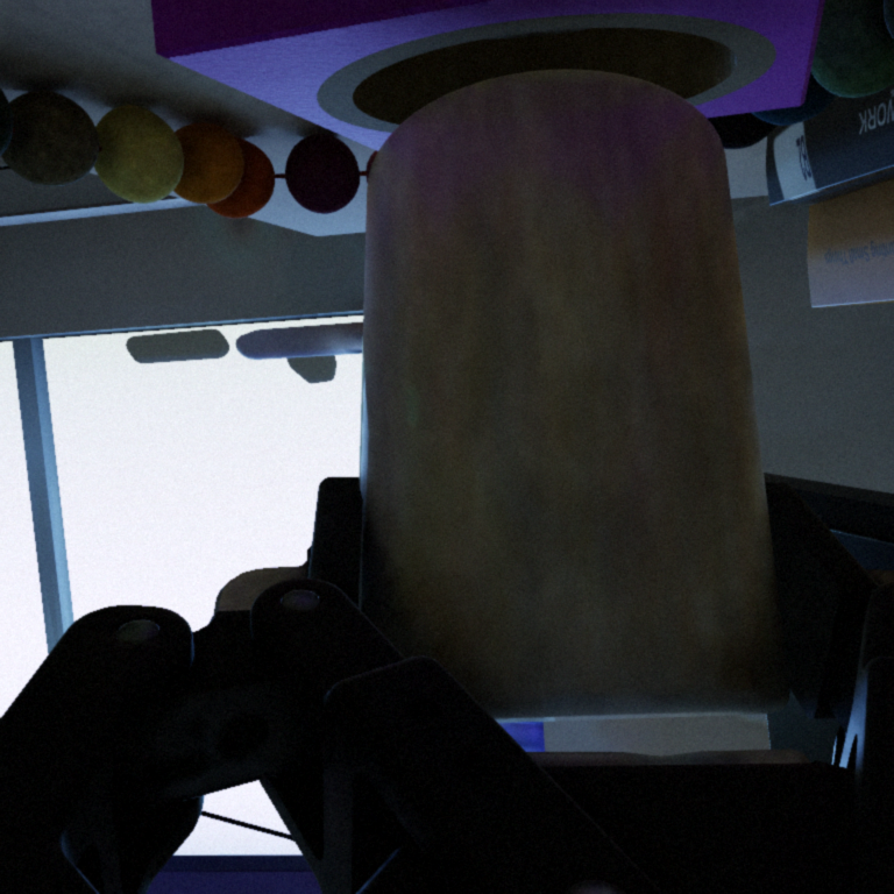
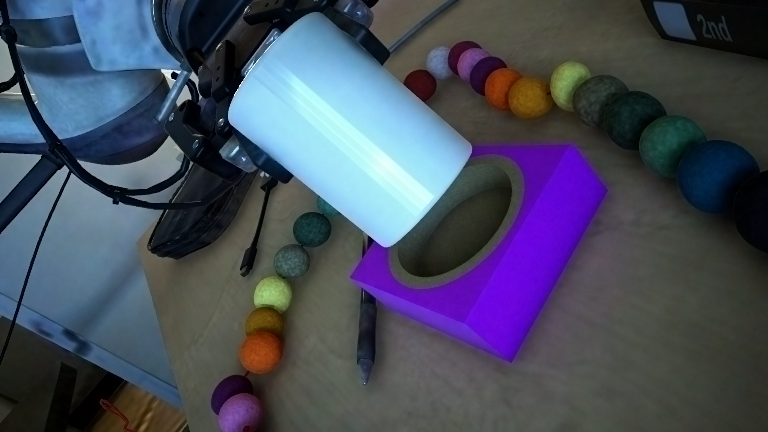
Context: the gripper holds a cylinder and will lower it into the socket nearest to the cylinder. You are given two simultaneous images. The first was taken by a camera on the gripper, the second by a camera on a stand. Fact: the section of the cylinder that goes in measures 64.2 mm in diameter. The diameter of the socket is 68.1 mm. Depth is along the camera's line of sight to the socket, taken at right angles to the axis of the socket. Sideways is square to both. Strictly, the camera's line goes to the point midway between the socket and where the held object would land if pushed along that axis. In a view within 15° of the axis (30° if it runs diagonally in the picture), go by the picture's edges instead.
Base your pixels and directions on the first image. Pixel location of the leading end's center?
[543, 180]
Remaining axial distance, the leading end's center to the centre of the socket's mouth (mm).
16.2 mm
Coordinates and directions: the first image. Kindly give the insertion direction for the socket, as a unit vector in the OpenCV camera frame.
[-0.07, -0.99, -0.11]
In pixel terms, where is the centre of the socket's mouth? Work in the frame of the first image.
[541, 88]
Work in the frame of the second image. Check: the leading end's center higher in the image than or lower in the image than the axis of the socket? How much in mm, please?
Lower, 0.7 mm
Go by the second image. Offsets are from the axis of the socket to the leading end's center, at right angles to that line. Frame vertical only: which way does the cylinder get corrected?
Toward the top
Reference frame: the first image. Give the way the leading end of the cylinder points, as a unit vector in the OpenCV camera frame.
[-0.02, -0.95, 0.30]
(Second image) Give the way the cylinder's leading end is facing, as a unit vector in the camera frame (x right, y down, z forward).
[0.76, 0.64, 0.08]
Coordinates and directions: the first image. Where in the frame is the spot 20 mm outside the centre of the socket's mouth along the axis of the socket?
[547, 202]
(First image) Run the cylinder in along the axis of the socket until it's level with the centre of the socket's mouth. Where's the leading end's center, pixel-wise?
[538, 88]
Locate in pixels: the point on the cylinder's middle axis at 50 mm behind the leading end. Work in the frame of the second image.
[348, 128]
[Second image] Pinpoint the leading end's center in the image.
[429, 198]
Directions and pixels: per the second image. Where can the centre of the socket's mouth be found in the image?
[450, 217]
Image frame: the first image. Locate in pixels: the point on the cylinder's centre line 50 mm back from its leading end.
[558, 444]
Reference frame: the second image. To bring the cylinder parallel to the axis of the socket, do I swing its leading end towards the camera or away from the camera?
Away
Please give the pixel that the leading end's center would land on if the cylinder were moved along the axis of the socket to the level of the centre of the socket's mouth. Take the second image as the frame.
[449, 218]
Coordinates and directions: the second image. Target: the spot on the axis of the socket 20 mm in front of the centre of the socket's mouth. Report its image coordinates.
[425, 192]
